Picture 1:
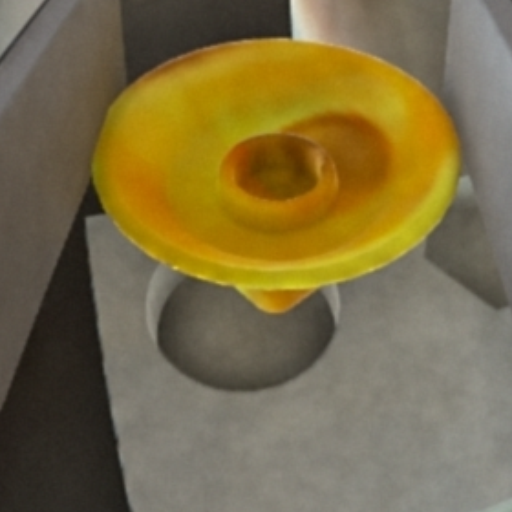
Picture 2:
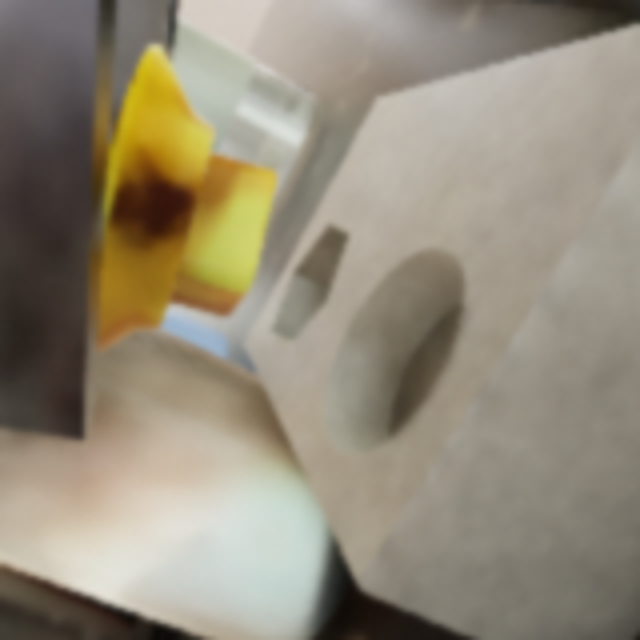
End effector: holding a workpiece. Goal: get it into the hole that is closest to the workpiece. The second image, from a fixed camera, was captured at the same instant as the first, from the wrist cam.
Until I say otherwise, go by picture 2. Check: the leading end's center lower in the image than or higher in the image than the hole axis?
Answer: higher

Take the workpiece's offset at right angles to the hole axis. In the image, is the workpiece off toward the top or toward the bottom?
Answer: Top

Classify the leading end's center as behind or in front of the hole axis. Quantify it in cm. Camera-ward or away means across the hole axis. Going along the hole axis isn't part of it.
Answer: 0.4 cm behind

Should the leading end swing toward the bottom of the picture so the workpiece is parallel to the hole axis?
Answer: yes

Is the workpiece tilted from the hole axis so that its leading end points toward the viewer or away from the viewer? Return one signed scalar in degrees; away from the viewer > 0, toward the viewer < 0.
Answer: -4

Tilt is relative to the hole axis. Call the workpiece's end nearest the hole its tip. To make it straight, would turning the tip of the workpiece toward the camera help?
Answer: No
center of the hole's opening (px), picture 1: [242, 302]
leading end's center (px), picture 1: [277, 249]
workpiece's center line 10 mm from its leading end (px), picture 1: [276, 188]
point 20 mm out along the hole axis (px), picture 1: [232, 228]
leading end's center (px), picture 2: [252, 248]
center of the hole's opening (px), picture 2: [385, 349]
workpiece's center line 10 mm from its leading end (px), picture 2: [171, 226]
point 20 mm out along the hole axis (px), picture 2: [234, 274]
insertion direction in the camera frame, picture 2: [0.89, 0.42, 0.14]
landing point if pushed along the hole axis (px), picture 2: [386, 315]
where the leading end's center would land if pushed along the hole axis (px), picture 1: [280, 316]
